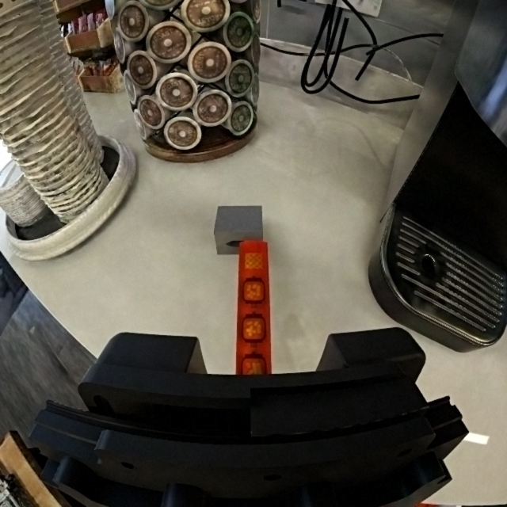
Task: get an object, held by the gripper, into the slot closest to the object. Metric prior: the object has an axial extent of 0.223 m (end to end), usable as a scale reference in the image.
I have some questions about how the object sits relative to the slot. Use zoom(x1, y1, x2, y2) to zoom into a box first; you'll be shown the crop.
zoom(190, 220, 320, 350)
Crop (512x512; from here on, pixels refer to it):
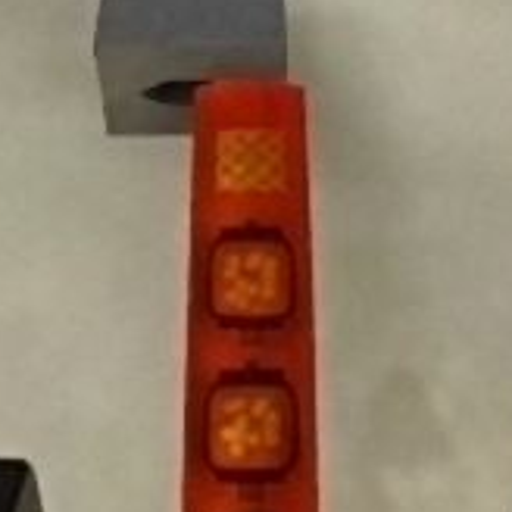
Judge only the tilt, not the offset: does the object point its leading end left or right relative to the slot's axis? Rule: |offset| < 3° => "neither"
neither
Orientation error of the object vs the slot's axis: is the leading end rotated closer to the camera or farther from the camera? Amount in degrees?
closer, 10°
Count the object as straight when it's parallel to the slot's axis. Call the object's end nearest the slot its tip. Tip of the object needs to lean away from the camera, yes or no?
Yes
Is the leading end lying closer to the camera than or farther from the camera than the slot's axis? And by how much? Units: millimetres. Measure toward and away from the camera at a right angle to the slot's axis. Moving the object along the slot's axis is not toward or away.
closer, 10 mm
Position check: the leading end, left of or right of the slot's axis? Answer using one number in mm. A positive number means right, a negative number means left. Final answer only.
11
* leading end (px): (249, 86)
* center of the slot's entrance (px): (196, 92)
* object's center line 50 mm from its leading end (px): (250, 317)
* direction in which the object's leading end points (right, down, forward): [0.00, -0.84, 0.54]
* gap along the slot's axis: 7 mm
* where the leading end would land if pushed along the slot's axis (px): (249, 61)
